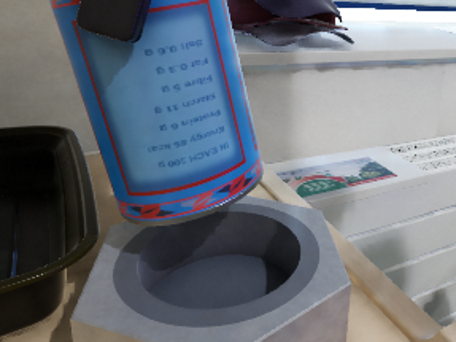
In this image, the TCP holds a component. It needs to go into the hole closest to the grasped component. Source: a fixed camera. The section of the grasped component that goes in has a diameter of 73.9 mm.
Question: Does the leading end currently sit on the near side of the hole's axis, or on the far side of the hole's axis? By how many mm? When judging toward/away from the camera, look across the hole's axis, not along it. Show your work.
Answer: Leading end at [195, 187], hole at [222, 251]
Gap along the axis ≈ 24.8 mm
Pushed straight in, it lands at [196, 227]
Its miss has a component of 26.9 px to the far side
Scale that way ≈ 1.08 px/mm
Offset = 26.9 / 1.08 = 24.9 mm
=> 24.9 mm to the far side
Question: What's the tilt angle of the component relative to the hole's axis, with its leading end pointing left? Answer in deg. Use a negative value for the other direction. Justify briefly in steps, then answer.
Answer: Leading end at [195, 187]
50 mm back along its center line: [171, 98]
If it were straight, that would be at [193, 97]
The difference has a component of 22.6 px left
At about 2.11 px/mm, that's 22.6 / 2.11 = 10.7 mm
Its top leans asin(10.7 / 50) = 12° that way, so its leading end points right
=> -12
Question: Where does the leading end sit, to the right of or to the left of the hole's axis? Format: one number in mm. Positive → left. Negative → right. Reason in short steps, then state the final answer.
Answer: Leading end at [195, 187], hole at [222, 251]
Gap along the axis ≈ 24.8 mm
Pushed straight in, it lands at [196, 227]
Its miss has a component of 26.2 px left
Scale that way ≈ 1.99 px/mm
Offset = 26.2 / 1.99 = 13.2 mm
=> +13.2
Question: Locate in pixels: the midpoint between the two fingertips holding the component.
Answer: [143, 64]
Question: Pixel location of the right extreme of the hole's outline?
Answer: [299, 243]
